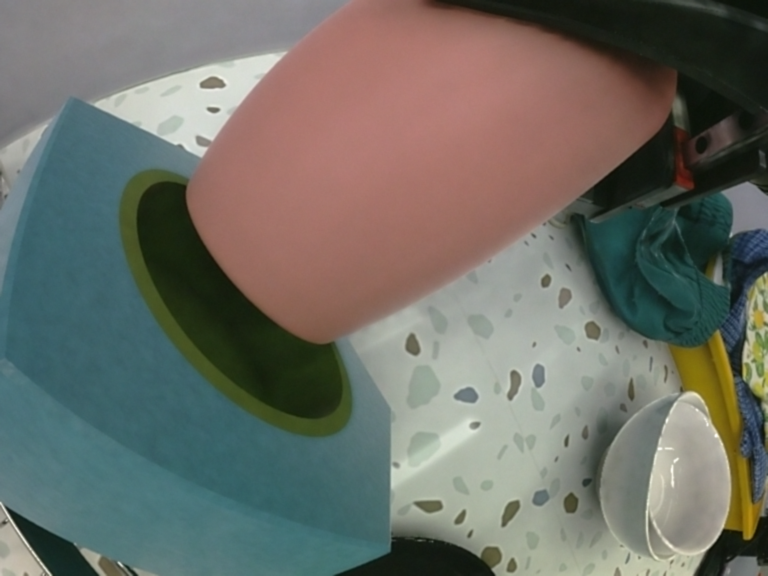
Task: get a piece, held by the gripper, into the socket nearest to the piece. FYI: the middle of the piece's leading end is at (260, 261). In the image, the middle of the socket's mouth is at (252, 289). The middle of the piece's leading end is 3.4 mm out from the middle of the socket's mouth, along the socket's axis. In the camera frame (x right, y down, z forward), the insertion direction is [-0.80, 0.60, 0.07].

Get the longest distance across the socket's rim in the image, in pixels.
291
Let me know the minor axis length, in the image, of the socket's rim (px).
116
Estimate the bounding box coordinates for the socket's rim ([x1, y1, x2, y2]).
[136, 181, 342, 418]
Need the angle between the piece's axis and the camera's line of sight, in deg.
74.7
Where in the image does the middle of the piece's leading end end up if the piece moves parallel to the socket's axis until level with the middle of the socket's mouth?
(250, 269)
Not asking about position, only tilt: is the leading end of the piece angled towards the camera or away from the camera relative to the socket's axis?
Towards
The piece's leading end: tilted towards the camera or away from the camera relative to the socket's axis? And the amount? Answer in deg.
1.8 deg towards
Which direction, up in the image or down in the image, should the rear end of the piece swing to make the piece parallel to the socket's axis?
Down
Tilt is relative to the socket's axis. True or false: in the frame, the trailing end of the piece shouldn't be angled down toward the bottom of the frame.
False
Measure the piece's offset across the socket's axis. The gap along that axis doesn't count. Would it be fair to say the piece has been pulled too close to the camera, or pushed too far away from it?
pushed
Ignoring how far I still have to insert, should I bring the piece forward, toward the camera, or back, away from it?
I should bring it forward.
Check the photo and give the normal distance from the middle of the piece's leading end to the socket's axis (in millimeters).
8.7
